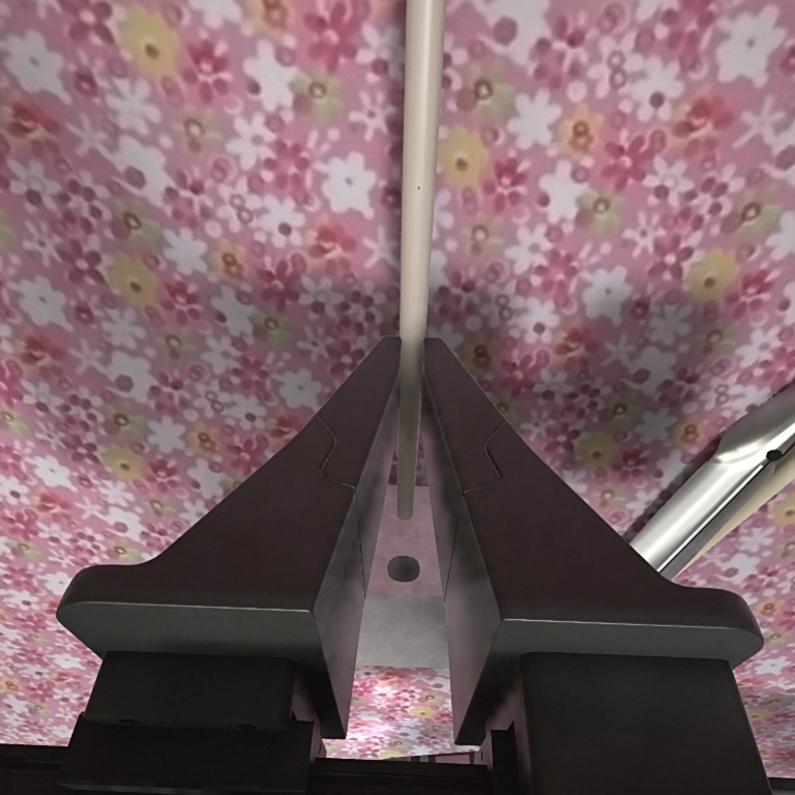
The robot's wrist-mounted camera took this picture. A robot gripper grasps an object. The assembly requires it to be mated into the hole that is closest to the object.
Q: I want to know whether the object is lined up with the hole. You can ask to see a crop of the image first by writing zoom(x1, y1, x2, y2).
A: zoom(340, 430, 520, 610)
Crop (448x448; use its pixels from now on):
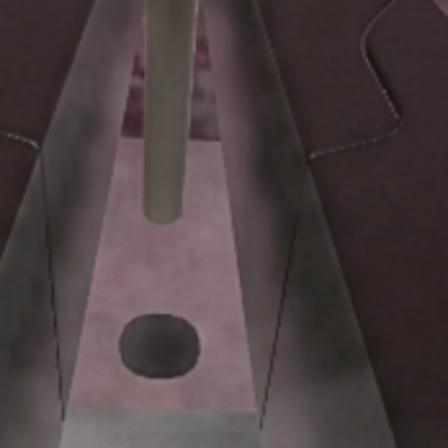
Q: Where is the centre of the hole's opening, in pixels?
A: [159, 345]
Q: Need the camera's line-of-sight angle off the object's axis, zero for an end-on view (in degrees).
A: 44°
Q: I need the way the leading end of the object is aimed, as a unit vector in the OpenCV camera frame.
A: [-0.02, 0.82, 0.57]
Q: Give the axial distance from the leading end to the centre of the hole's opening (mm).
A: 19.0 mm
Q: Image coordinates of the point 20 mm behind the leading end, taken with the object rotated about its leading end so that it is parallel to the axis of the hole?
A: [168, 68]
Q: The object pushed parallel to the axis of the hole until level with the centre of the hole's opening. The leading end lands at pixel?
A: [158, 330]
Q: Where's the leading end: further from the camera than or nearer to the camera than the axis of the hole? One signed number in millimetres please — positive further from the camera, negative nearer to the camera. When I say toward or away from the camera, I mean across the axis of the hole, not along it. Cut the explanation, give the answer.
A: +2.2
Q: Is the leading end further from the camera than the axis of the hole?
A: yes
